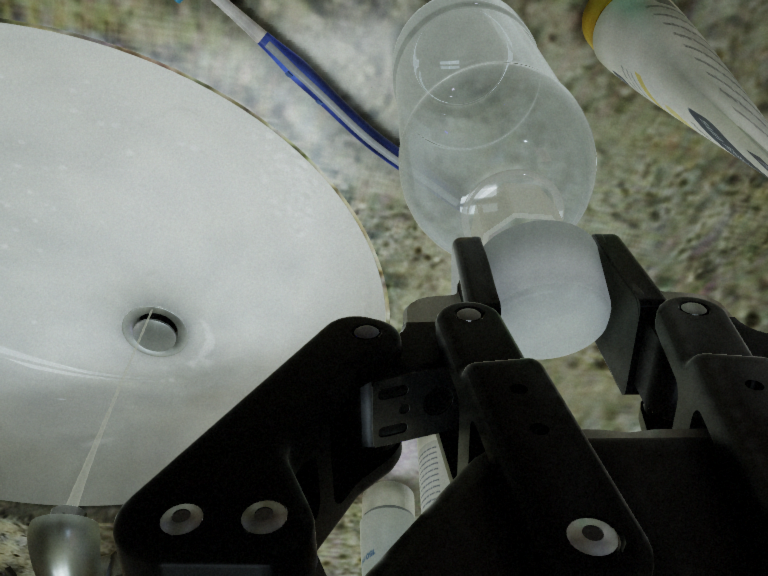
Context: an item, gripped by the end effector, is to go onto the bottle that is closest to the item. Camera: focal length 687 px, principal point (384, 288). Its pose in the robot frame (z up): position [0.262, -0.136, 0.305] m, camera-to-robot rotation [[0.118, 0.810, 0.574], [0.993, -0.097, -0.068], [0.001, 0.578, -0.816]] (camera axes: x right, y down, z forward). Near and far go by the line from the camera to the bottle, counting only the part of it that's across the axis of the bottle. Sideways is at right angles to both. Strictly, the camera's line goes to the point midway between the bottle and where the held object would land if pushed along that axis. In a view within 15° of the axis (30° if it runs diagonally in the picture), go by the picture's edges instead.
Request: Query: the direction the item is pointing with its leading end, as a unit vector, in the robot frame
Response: [-0.26, 0.03, -0.97]

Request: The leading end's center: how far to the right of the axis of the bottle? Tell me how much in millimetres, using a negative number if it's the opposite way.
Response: 2

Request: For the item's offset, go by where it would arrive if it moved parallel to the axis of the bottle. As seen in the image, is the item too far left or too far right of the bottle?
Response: Too far right

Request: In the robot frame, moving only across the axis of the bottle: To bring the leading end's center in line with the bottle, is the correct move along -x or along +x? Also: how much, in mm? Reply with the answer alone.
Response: +x, 3 mm

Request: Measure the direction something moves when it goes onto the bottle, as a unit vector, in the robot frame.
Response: [0.00, 0.00, -1.00]

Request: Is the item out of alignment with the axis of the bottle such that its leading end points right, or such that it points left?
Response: right

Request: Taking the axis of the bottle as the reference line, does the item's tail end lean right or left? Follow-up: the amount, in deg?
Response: left, 5°

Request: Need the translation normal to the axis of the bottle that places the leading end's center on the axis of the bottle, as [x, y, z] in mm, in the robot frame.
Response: [3.3, -1.1, 0.0]

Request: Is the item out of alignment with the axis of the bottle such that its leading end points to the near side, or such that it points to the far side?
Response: near side

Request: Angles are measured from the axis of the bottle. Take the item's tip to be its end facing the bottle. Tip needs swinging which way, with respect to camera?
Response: Away from the camera.

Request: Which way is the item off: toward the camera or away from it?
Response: Toward the camera, 3 mm.

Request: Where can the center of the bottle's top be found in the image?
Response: (523, 252)

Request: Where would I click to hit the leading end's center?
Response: (535, 262)

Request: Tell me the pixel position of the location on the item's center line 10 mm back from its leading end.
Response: (541, 295)

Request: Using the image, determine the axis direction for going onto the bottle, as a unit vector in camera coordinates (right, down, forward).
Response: [0.00, -0.58, 0.82]

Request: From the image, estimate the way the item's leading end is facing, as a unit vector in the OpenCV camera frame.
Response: [0.00, -0.77, 0.64]

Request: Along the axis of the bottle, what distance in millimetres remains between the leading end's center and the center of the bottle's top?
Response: 10 mm

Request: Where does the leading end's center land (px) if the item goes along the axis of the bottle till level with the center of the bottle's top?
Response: (528, 240)
